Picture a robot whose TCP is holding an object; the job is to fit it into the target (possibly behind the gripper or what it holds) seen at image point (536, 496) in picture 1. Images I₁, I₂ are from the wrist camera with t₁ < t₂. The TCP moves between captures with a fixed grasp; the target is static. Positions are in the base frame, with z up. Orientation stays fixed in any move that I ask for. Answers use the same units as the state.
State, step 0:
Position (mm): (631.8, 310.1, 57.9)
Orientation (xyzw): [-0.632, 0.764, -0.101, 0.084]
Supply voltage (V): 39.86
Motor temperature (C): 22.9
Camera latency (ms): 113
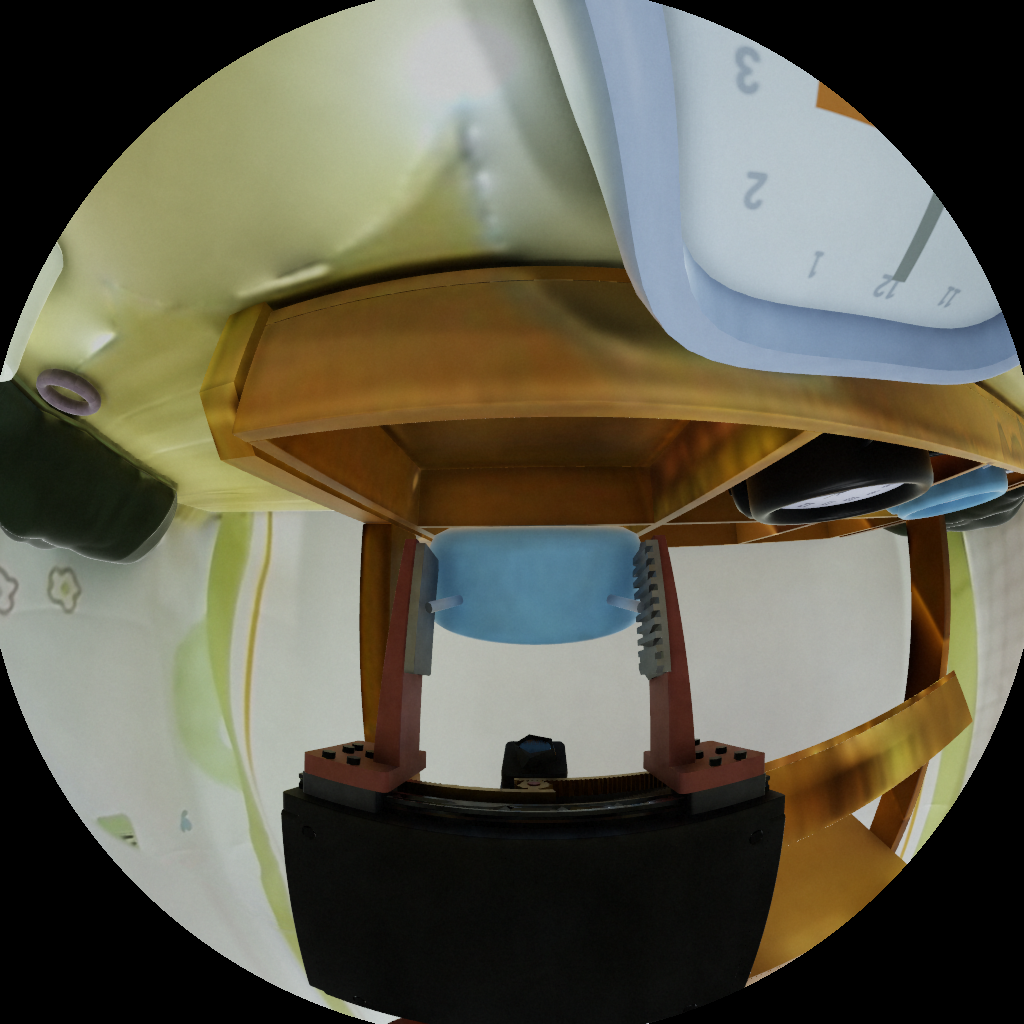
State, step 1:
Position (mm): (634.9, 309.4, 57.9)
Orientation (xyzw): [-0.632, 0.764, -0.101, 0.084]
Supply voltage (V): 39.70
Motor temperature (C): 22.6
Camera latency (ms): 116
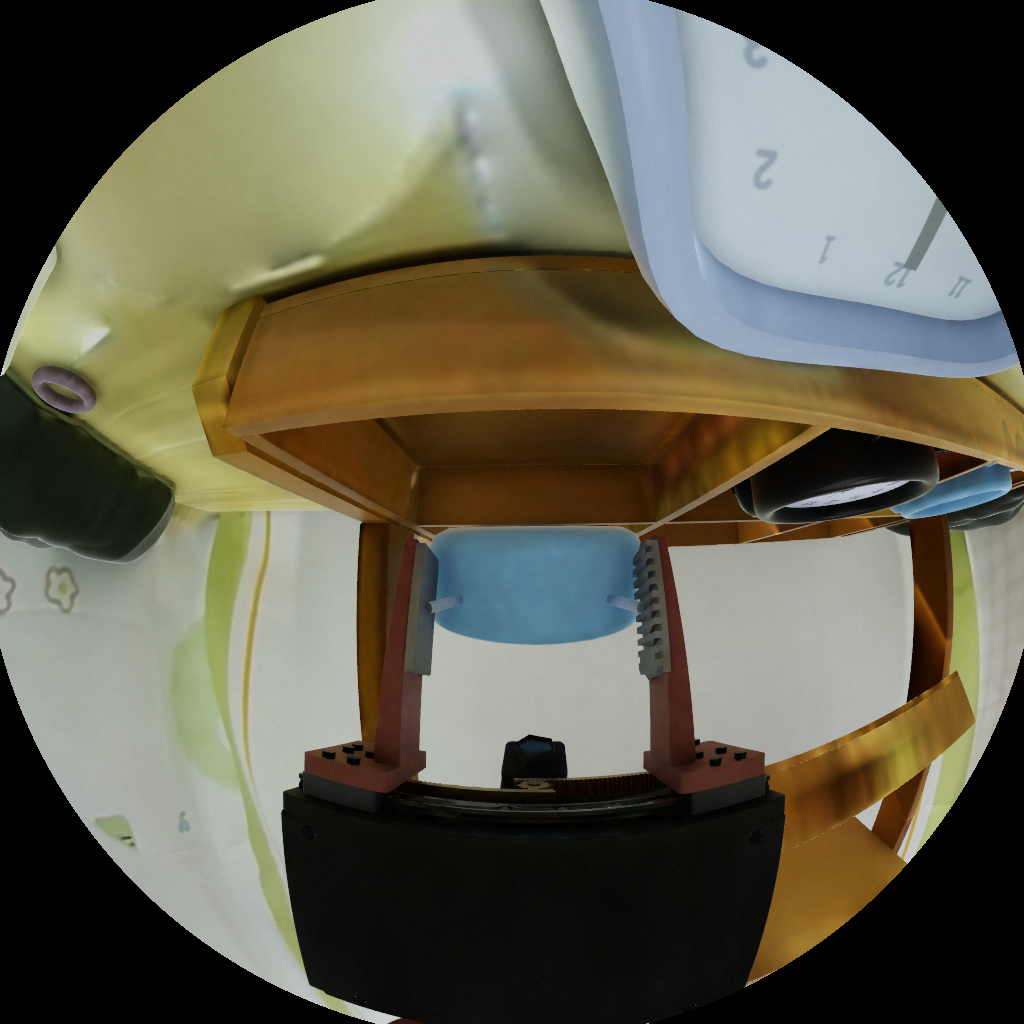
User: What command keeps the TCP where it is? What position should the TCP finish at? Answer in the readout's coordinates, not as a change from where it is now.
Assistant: (634.9, 309.4, 57.9)

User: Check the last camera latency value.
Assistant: 116 ms
